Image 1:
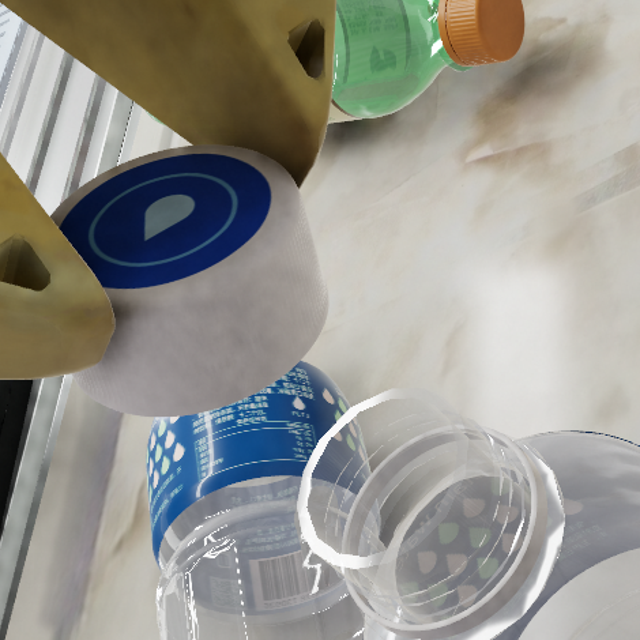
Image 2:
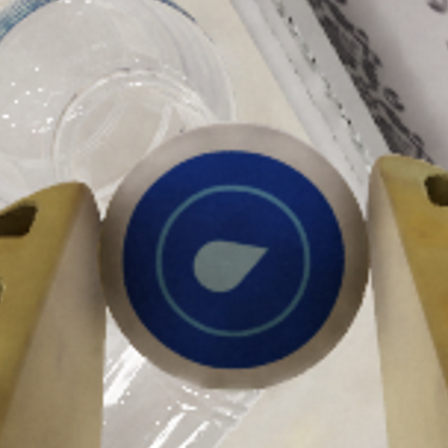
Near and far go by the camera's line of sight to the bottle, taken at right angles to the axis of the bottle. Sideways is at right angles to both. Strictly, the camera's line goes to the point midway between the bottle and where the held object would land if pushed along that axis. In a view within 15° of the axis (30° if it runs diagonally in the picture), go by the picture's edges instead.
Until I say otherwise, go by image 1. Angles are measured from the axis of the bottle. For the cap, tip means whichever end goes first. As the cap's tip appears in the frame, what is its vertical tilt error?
Tip tilted down
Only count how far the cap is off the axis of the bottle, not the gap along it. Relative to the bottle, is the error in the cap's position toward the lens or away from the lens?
Away from the lens
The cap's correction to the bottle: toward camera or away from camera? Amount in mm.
Toward camera, 1.7 mm.
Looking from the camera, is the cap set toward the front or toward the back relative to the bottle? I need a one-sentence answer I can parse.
It is set toward the back.
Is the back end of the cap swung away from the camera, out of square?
No
